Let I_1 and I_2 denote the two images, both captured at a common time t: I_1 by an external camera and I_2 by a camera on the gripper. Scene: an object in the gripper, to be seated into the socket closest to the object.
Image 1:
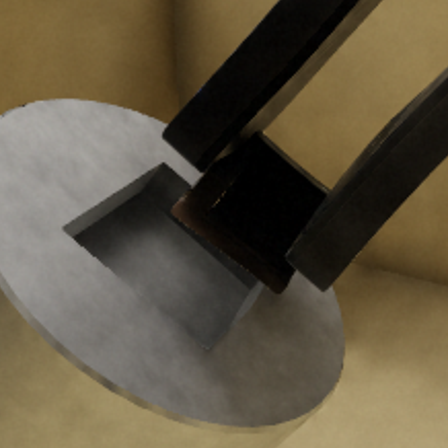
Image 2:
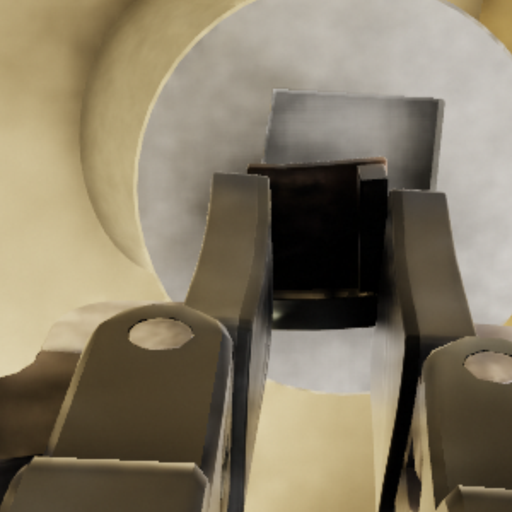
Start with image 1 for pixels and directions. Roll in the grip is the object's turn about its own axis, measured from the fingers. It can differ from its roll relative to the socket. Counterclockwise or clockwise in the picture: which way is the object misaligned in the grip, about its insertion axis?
counterclockwise

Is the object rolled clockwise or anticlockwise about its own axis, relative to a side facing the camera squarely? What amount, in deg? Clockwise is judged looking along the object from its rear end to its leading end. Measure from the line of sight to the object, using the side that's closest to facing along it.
Anticlockwise, 4°

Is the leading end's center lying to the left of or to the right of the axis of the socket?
Right

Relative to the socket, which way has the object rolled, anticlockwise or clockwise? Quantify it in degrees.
Anticlockwise, 6°

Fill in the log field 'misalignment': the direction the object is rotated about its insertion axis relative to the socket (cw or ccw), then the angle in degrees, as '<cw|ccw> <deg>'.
ccw 6

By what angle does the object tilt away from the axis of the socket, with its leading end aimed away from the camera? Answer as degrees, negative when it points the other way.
-12

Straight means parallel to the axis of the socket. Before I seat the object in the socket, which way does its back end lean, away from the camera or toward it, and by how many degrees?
Away from the camera, by 12 degrees.

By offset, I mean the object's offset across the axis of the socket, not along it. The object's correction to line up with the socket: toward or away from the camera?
Toward

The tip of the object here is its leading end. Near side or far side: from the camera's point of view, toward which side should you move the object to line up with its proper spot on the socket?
Near side
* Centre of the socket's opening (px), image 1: x=185, y=250
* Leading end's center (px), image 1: x=240, y=232
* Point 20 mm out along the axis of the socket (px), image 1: x=275, y=146
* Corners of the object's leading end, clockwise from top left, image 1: x=203, y=172, x=297, y=248, x=281, y=301, x=168, y=212
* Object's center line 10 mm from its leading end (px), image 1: x=287, y=178
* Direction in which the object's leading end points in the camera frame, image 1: [-0.67, 0.70, 0.24]
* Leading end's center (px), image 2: x=316, y=236
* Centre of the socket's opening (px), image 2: x=347, y=193
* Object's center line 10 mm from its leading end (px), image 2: x=317, y=270
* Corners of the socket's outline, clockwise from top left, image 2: x=266, y=84, x=445, y=99, x=425, y=298, x=252, y=286
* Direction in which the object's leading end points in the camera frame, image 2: [-0.05, -0.40, 0.92]
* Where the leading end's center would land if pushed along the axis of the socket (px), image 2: x=316, y=229
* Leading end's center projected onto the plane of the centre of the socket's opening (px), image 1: x=221, y=253

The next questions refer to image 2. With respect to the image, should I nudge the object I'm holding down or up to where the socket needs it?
up

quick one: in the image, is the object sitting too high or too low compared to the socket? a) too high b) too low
b
